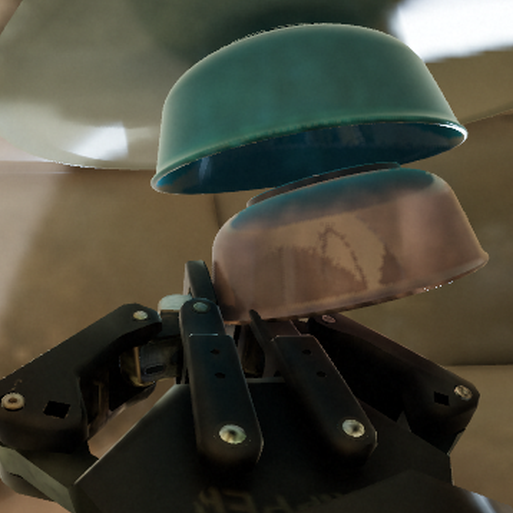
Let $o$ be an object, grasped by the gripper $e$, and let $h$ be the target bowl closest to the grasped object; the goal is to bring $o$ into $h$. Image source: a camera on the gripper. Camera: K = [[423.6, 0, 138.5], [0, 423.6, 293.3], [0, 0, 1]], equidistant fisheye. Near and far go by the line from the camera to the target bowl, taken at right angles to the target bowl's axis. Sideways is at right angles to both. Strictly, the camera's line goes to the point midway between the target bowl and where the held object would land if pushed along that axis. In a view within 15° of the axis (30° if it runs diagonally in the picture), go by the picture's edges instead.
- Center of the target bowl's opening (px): [310, 164]
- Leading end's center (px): [323, 184]
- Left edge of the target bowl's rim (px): [167, 192]
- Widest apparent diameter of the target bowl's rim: 308 px
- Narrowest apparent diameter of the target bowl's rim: 51 px
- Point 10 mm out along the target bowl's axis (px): [315, 191]
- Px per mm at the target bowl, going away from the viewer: 0.4
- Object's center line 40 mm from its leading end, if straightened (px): [338, 284]
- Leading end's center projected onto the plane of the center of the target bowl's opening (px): [320, 168]

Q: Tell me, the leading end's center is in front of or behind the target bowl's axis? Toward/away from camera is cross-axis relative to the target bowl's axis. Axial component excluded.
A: Behind

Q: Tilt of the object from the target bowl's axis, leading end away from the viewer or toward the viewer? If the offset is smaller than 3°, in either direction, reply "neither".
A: neither

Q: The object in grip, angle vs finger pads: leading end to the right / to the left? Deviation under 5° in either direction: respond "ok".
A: Left

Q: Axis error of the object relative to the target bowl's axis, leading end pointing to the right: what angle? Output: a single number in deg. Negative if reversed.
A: -5

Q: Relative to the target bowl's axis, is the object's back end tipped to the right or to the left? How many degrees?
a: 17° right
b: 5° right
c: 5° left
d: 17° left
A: b
